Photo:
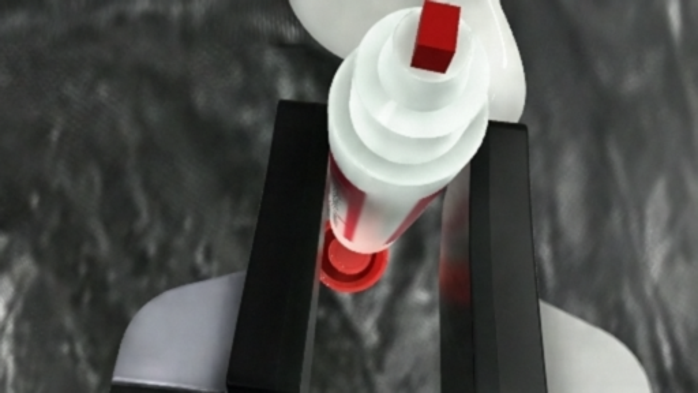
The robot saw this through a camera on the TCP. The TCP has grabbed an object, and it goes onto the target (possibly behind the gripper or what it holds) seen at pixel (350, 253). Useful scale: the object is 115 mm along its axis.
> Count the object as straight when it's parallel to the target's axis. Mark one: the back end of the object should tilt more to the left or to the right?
right

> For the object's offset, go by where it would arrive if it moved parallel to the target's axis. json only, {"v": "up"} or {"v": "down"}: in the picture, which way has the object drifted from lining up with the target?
{"v": "up"}

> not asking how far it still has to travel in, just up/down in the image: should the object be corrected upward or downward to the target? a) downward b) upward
a

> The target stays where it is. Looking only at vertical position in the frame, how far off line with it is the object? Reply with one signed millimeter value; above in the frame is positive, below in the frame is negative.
+8.3 mm

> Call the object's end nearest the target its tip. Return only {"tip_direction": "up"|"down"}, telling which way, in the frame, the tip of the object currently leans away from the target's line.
{"tip_direction": "down"}

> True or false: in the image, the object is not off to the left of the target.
True

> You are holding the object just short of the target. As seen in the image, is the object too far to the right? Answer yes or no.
Yes

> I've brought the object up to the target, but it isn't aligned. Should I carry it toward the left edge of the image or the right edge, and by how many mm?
The left edge, 3.5 mm
